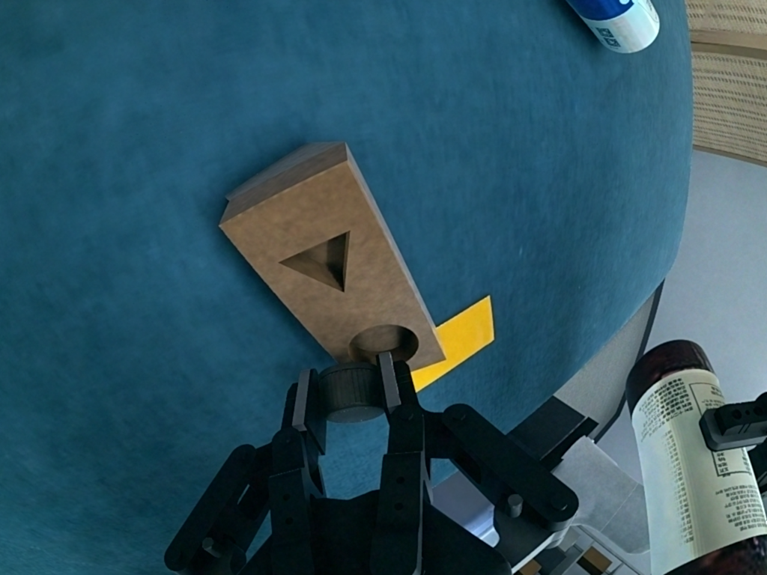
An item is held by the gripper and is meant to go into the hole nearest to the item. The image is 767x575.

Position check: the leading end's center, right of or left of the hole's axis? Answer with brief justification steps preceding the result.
Leading end at [349, 375], hole at [383, 348]
Gap along the axis ≈ 12.2 mm
Pushed straight in, it lands at [347, 354]
Its miss has a component of 36.6 px left
Scale that way ≈ 2.05 px/mm
Offset = 36.6 / 2.05 = 17.9 mm
=> left
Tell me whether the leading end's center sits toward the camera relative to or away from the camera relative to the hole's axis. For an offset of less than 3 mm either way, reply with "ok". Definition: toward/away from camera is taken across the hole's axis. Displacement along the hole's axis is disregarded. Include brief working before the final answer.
Leading end at [349, 375], hole at [383, 348]
Gap along the axis ≈ 12.2 mm
Pushed straight in, it lands at [347, 354]
Its miss has a component of 1.5 px away from the camera
Scale that way ≈ 1.22 px/mm
Offset = 1.5 / 1.22 = 1.2 mm
=> ok
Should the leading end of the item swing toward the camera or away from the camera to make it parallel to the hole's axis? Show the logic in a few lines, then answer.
If it were straight, the item would be seen about 57° from end-on
It's seen about 68° from end-on
Its rear end leans 68 - 57 = 11° away from the camera, so its leading end points toward the camera
=> away
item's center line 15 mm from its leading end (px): [354, 405]
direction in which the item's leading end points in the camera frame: [-0.17, -0.80, 0.57]
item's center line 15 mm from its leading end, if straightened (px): [352, 403]
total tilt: 11°
